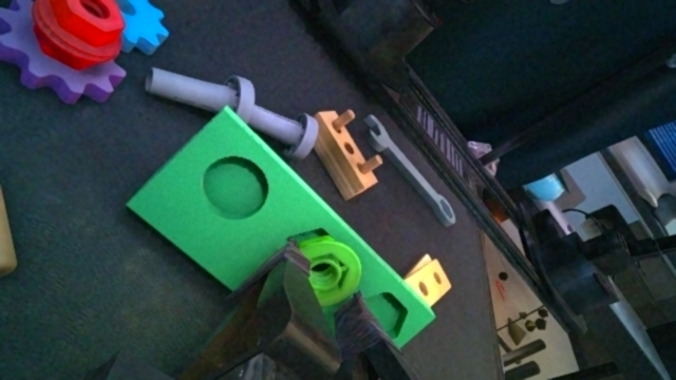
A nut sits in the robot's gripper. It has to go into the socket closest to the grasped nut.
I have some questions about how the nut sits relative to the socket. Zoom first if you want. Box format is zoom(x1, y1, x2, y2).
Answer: zoom(240, 160, 390, 310)
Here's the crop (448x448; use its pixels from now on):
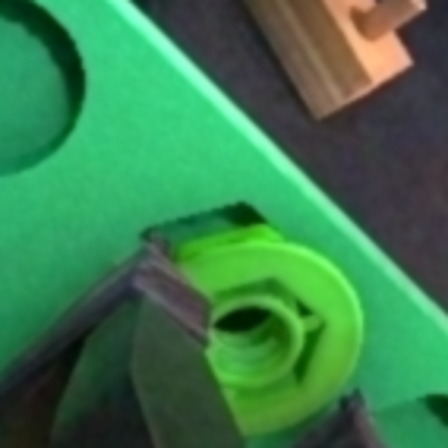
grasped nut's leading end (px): [237, 297]
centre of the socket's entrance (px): [214, 295]
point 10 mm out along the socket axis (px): [220, 325]
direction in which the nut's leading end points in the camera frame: [-0.17, -0.40, 0.90]
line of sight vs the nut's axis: 34.2 deg
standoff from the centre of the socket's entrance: 0.21 cm
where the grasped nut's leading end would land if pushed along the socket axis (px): [235, 291]
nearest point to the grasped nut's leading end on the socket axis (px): [215, 301]
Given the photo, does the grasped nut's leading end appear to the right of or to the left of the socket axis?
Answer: right
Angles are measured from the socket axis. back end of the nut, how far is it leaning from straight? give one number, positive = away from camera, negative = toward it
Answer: +7.1°
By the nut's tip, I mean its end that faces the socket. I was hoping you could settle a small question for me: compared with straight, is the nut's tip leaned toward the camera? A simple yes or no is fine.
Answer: Yes
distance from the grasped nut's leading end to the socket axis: 0.33 cm
